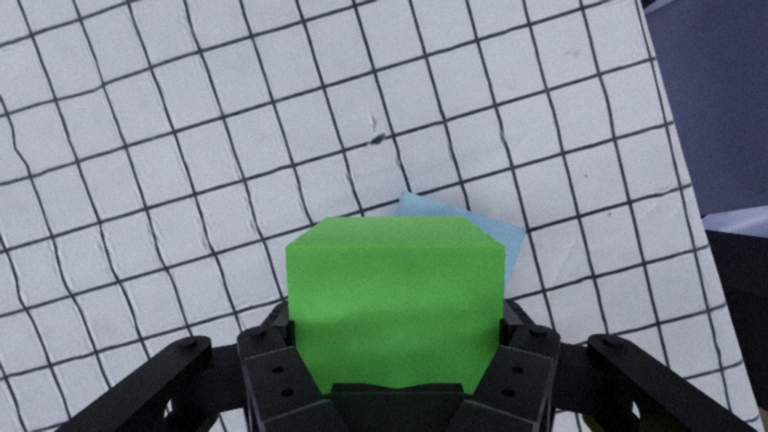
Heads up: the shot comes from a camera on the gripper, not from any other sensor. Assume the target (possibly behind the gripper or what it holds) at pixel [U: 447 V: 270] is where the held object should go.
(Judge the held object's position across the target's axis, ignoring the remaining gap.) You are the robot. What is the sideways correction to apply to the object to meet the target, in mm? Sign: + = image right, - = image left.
+29 mm

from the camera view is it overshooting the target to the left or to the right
to the left

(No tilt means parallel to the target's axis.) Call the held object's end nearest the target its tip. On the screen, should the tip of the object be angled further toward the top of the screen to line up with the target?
No

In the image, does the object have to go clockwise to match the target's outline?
Yes.

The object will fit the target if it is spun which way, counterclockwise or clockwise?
clockwise

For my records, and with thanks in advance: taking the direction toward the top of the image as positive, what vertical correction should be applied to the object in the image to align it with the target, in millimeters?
+4 mm
